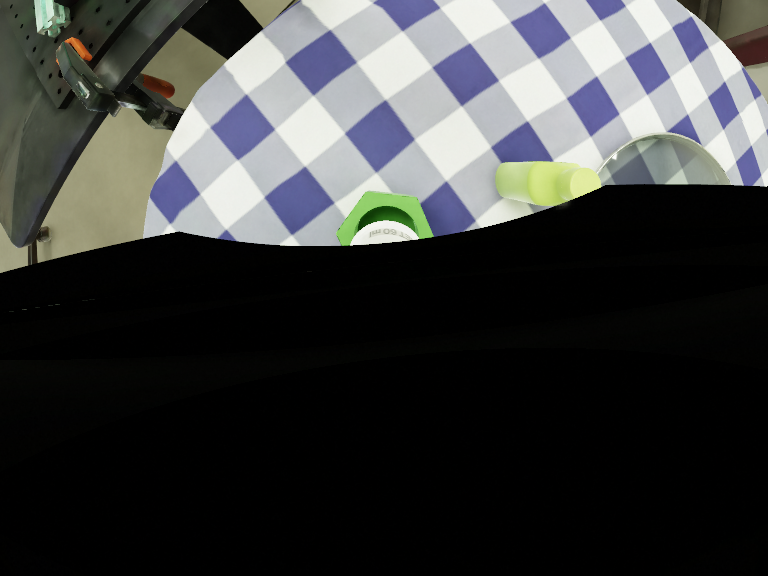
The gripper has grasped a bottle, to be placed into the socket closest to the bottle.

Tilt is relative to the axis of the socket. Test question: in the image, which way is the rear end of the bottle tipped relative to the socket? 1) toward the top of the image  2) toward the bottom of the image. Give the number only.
2
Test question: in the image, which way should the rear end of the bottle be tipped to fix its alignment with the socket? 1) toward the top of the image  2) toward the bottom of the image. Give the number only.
1
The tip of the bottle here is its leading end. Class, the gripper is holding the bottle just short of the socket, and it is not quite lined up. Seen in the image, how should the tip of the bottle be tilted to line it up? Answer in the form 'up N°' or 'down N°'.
down 14°
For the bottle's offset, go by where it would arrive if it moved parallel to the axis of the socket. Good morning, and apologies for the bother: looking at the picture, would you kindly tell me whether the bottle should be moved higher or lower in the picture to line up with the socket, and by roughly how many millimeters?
Higher, by 5 mm
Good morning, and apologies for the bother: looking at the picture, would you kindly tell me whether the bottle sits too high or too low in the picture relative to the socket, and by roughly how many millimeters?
Too low, by 5 mm
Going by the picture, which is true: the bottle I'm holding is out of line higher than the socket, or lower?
lower
